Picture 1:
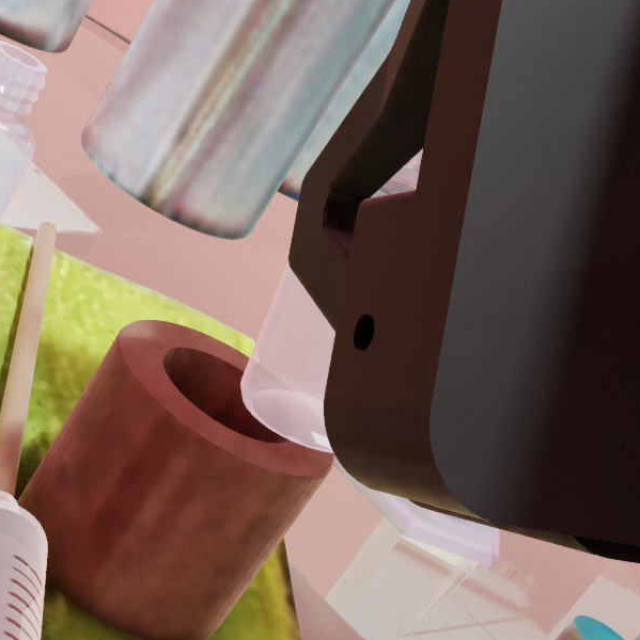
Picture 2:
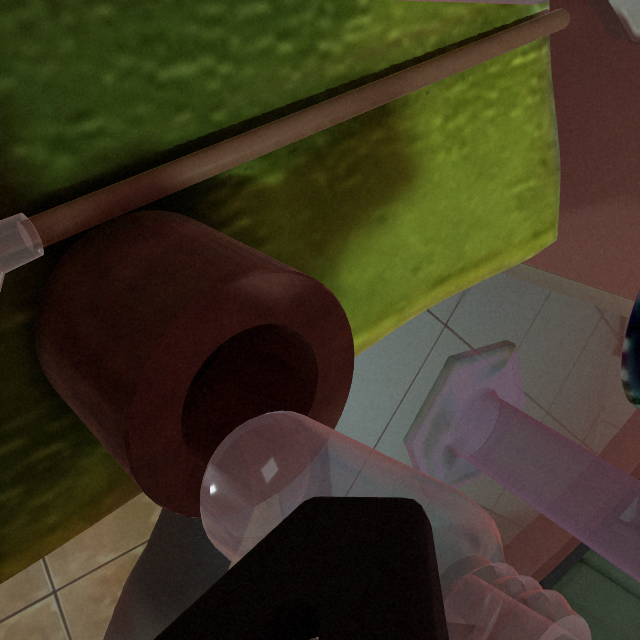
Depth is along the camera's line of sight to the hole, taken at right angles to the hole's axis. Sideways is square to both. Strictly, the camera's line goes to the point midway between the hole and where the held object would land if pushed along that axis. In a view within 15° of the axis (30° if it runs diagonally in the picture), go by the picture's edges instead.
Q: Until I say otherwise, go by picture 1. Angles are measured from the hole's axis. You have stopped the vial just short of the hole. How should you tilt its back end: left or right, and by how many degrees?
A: Right, 11°
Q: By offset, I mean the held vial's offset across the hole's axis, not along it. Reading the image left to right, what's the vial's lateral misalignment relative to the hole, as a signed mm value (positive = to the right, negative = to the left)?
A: +12 mm
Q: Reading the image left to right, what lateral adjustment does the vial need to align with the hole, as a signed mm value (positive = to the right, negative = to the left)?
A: -12 mm
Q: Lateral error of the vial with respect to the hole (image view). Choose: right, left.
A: Right
